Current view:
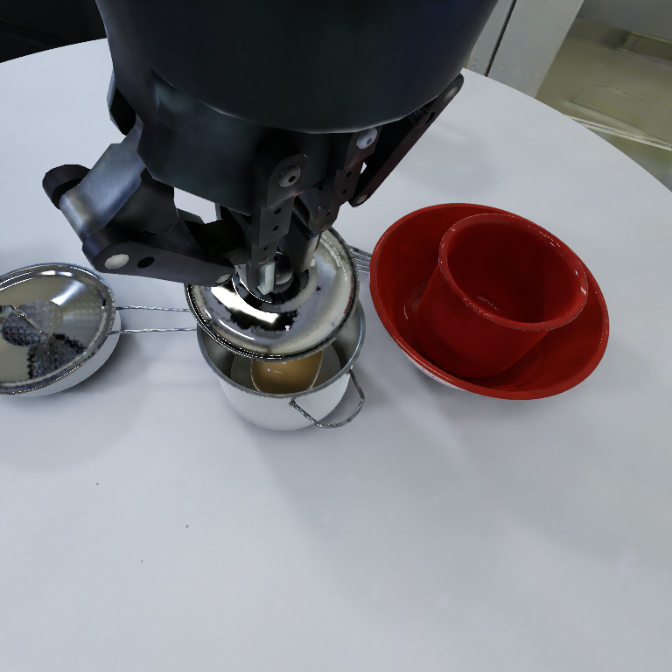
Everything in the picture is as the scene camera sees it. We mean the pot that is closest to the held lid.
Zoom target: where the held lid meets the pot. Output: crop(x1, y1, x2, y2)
crop(120, 170, 430, 480)
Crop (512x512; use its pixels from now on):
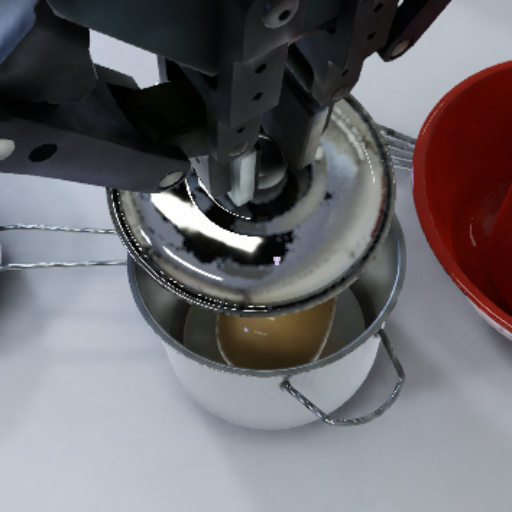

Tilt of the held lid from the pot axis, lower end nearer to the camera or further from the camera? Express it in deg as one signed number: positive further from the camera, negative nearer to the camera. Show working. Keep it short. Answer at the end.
Lower end at (256, 178)
10 mm back along its center line: (257, 164)
If it were straight, that would be at (255, 158)
The difference has a component of 6.2 px nearer to the camera
At about 2.42 px/mm, that's 6.2 / 2.42 = 2.6 mm
Its top leans asin(2.6 / 10) = 15° that way, so its lower end points further from the camera
Final answer: +15

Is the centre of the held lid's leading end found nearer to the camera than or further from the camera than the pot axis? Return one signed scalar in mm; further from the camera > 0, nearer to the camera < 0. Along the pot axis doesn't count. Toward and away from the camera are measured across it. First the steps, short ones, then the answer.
Lower end at (256, 178), pot at (270, 247)
Gap along the axis ≈ 18.5 mm
Pushed straight on, it lands at (259, 211)
Its miss has a component of 37.1 px further from the camera
Scale that way ≈ 2.34 px/mm
Offset = 37.1 / 2.34 = 15.9 mm
Final answer: +15.9

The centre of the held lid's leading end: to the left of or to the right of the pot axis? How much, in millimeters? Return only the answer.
left, 2.6 mm

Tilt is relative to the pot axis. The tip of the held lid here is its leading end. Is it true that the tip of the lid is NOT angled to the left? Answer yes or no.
no

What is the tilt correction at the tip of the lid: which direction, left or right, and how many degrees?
Right, 4°

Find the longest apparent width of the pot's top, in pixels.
279 px

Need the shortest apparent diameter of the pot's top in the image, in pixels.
232 px

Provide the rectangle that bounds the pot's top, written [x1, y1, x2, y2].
[128, 143, 406, 376]

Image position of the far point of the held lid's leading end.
(249, 54)

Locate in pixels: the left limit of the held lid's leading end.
(105, 182)

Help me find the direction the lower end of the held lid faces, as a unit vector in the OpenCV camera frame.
[-0.18, 0.27, 0.94]

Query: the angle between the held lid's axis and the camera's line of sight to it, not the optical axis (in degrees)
25°
